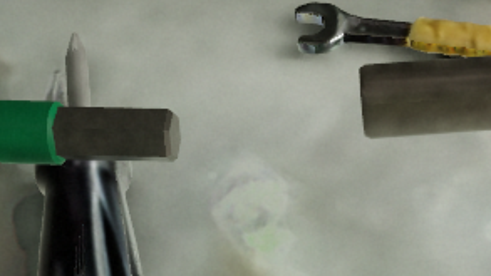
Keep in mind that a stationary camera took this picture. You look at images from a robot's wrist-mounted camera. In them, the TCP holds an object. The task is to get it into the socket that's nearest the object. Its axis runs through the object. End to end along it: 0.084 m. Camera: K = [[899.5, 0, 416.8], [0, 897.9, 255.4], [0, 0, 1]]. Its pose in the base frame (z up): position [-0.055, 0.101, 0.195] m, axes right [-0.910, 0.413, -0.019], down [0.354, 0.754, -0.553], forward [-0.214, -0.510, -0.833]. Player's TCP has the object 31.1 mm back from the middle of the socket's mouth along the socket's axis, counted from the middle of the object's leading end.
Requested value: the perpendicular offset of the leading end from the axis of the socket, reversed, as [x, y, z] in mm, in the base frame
[-1.3, -3.6, 0.5]
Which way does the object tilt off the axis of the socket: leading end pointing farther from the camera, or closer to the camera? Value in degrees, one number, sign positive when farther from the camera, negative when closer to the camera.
0
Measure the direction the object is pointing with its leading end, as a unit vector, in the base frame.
[-0.91, 0.41, -0.05]
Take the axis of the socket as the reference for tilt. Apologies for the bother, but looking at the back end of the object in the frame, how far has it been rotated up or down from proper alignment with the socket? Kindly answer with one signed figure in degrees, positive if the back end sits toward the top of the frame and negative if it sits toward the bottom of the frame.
+5°
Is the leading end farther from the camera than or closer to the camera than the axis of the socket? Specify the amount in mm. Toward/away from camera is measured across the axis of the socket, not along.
Hard to tell from this view: somewhere between 7 mm closer and 22 mm farther. A closer look or another angle would help.
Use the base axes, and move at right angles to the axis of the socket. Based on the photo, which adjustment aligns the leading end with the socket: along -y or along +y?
-y
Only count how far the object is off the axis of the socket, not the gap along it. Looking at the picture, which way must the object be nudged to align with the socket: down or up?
Up
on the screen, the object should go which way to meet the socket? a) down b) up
b
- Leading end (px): (175, 135)
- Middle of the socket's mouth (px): (362, 102)
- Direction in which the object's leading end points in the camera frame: [1.00, 0.02, 0.03]
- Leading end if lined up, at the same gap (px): (176, 116)
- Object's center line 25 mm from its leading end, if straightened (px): (23, 146)
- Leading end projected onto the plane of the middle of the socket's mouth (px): (363, 121)
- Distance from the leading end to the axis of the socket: 4 mm
